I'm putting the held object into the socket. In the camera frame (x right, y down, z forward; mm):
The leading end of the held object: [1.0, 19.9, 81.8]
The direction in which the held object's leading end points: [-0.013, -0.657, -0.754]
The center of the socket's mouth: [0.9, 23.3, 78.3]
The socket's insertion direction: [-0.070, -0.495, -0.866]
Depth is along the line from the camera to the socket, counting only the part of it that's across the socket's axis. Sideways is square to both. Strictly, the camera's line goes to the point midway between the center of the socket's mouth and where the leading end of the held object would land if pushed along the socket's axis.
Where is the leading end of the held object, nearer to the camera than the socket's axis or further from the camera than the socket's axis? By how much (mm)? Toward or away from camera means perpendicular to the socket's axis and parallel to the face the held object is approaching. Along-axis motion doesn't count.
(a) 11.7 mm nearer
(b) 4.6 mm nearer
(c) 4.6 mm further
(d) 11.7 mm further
c
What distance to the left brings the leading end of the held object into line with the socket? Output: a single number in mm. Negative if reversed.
1.1
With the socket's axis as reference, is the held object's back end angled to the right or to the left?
left
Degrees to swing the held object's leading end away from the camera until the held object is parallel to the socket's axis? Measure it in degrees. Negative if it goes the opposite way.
-10.3
